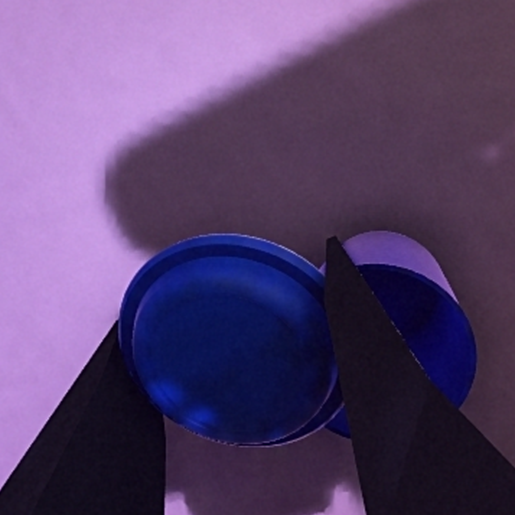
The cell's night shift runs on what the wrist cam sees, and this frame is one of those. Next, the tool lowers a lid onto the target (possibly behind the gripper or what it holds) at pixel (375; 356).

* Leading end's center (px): (237, 341)
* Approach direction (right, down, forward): [0.22, -0.25, 0.94]
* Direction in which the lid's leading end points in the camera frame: [0.24, -0.43, 0.87]
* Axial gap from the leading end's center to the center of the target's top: 6.1 mm
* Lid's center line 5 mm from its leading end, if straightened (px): (231, 353)
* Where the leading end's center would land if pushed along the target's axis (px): (244, 327)
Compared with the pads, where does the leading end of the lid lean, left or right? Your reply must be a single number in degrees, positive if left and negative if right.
-1
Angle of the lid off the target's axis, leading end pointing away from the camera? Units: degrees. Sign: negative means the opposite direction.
-11
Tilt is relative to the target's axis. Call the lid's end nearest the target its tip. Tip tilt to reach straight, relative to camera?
11° away from the camera.
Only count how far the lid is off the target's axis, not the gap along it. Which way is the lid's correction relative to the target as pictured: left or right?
Right
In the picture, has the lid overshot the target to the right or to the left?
It has overshot to the left.
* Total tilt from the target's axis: 11°
